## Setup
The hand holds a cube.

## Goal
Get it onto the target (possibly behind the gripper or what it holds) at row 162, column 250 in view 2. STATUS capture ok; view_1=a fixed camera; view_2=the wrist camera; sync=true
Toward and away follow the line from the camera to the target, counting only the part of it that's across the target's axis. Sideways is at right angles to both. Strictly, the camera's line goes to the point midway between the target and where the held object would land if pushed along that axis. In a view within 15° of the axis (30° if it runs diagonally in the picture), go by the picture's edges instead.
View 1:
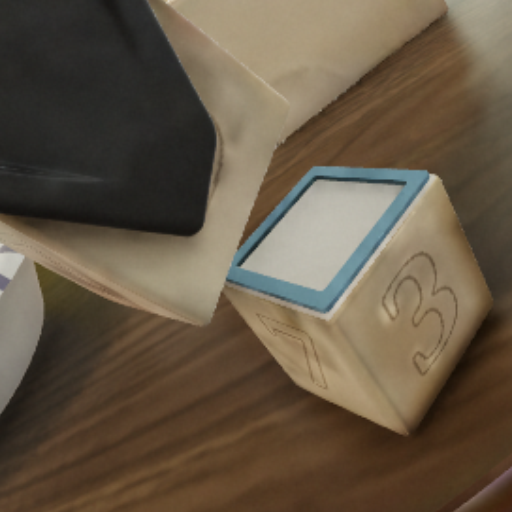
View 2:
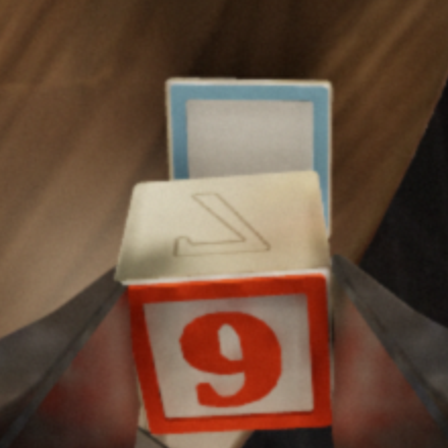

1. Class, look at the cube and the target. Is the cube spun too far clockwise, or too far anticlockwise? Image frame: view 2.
anticlockwise
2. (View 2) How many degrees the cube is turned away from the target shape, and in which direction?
5° counterclockwise
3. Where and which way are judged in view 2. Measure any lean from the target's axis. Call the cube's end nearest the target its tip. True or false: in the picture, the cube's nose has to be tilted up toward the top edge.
False
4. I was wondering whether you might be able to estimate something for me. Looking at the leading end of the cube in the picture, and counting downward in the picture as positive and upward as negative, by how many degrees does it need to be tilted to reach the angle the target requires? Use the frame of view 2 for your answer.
+21°
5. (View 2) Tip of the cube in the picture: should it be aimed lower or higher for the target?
lower
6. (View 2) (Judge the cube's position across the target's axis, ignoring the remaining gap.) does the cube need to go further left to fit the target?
no
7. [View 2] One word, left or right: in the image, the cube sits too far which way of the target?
left
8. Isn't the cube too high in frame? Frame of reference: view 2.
No
